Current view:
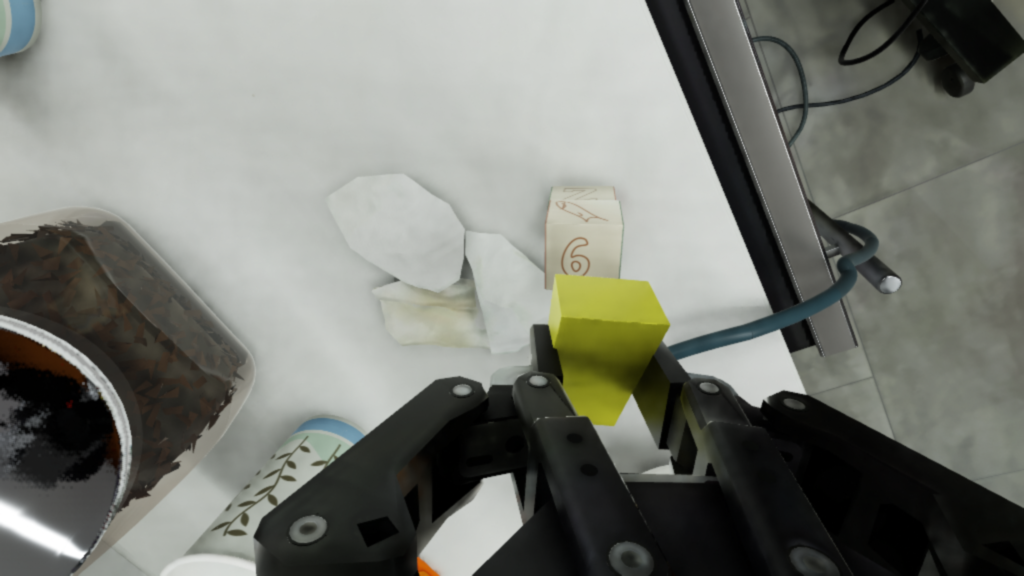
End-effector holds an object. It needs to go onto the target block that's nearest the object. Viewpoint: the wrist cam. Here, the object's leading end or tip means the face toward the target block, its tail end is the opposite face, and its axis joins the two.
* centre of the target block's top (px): [582, 259]
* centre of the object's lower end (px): [587, 355]
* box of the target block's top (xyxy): [543, 223, 625, 293]
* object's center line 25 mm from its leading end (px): [596, 404]
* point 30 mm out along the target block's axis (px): [581, 296]
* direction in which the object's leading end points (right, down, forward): [0.01, -0.47, 0.89]
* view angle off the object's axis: 36 degrees
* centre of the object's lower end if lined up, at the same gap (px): [581, 312]
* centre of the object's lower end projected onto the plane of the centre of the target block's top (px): [587, 296]

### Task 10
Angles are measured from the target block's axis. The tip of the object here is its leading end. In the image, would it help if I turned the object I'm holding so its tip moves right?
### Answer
Yes

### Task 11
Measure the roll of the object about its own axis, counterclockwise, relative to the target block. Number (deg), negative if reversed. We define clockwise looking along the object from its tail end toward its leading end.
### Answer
-6

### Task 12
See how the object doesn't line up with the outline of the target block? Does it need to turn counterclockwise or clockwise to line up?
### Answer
counterclockwise

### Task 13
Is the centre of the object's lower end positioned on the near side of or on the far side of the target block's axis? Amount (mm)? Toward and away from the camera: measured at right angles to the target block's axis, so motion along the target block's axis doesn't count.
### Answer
far side, 17.2 mm

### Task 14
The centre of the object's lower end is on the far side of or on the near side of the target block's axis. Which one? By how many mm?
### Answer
far side, 17.2 mm

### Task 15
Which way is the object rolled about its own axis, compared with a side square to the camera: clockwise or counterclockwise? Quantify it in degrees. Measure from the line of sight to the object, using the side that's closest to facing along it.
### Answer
clockwise, 18 degrees
